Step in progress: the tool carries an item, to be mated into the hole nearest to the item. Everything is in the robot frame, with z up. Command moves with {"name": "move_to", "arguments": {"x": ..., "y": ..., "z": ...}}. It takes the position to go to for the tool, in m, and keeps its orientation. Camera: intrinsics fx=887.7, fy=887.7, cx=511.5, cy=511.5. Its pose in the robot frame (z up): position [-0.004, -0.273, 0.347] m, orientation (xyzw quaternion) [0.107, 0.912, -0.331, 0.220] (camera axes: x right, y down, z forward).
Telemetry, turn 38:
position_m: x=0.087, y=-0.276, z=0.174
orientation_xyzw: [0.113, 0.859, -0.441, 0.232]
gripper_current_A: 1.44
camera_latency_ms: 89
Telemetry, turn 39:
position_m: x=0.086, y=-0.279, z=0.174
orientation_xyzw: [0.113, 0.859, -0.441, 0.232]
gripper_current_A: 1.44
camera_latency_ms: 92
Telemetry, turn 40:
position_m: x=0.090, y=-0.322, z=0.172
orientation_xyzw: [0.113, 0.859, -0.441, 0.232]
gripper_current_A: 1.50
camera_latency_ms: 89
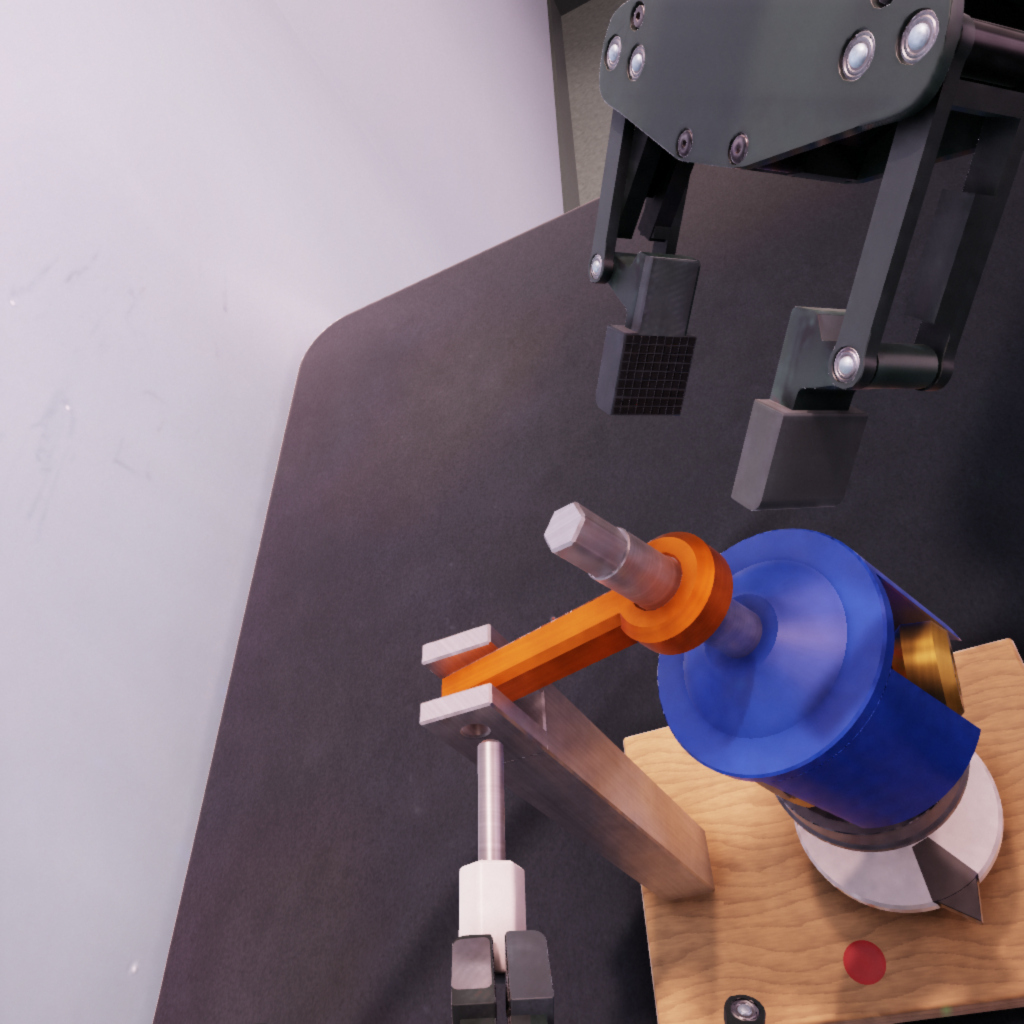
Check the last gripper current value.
1.50 A

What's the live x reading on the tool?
0.090 m

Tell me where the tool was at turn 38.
x=0.087, y=-0.276, z=0.174
